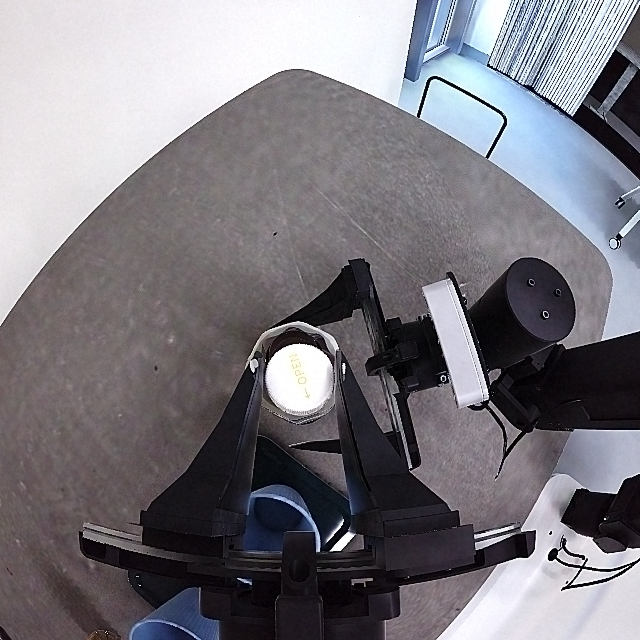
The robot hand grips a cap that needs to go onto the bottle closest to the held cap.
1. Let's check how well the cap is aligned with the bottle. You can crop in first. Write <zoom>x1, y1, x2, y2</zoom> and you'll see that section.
<zoom>200, 300, 380, 480</zoom>
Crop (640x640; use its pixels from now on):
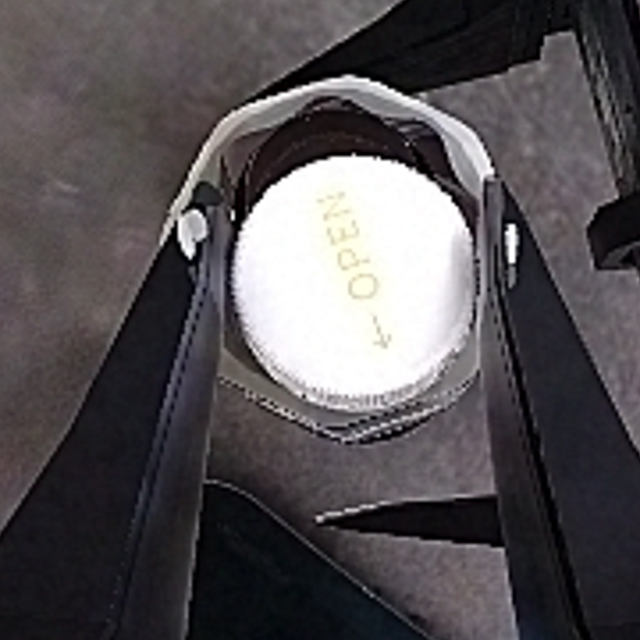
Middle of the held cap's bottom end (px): (356,298)
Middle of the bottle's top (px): (333,192)
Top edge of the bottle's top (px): (335,105)
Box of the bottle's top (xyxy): [243, 105, 422, 281]
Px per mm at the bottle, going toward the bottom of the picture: 7.2
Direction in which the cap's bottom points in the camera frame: [-0.04, 0.39, 0.92]
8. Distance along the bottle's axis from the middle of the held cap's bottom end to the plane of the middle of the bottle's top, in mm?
Unclear when looking along the axis: roughly 0 to 16 mm. A look from the side would settle it.
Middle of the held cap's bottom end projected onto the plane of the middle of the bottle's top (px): (356,301)
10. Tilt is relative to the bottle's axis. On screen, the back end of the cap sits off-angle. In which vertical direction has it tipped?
Up
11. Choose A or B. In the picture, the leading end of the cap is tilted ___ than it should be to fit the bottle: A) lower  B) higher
A
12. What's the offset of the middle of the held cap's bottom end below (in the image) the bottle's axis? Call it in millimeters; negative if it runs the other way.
15
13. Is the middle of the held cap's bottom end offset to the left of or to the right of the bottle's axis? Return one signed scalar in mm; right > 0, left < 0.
3
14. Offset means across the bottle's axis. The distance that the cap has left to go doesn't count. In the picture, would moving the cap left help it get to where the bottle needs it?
Yes
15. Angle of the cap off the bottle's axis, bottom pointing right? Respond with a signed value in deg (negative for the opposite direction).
0
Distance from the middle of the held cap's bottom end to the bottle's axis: 15 mm
